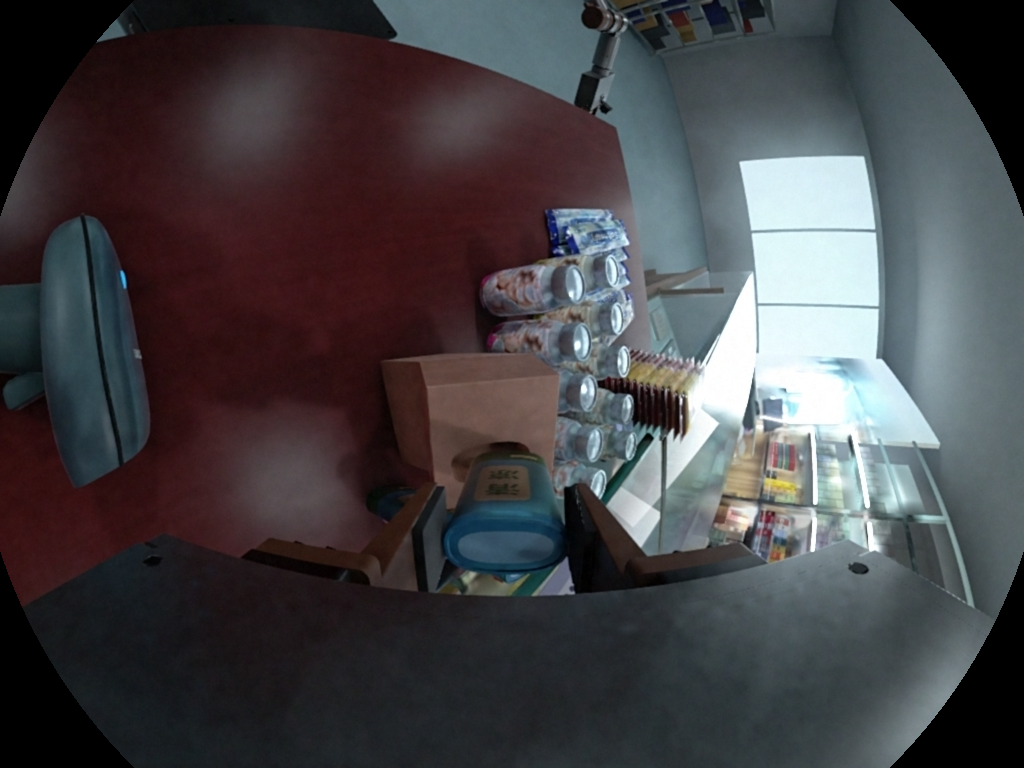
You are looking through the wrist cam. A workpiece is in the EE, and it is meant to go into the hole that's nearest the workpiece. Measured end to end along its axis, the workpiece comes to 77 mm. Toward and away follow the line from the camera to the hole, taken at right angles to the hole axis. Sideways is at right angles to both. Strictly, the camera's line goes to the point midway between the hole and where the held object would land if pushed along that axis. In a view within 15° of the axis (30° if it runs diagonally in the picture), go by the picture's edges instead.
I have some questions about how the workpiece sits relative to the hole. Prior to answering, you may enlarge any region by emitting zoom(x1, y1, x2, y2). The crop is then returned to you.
zoom(410, 410, 640, 640)
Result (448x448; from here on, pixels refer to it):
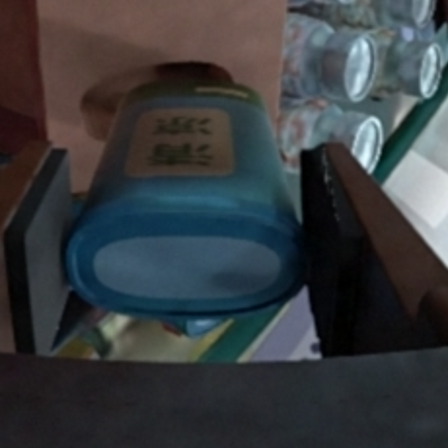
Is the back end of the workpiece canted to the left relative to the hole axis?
Yes
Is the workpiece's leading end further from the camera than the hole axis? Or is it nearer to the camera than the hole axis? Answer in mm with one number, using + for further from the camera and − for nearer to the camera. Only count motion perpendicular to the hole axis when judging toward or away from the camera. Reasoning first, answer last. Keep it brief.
Leading end at (192, 117), hole at (158, 103)
Gap along the axis ≈ 7.5 mm
Pushed straight in, it lands at (184, 102)
Its miss has a component of 10.7 px further from the camera
Scale that way ≈ 3.01 px/mm
Offset = 10.7 / 3.01 = 3.6 mm
Answer: 3.6
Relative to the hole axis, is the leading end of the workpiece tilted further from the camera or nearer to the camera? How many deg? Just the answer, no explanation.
Further, 21°
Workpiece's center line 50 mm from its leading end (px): (189, 199)
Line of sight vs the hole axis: 36°
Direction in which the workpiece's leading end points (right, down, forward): [0.00, -0.10, 1.00]
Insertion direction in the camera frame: [-0.31, -0.34, 0.89]
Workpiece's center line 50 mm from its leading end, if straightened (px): (264, 243)
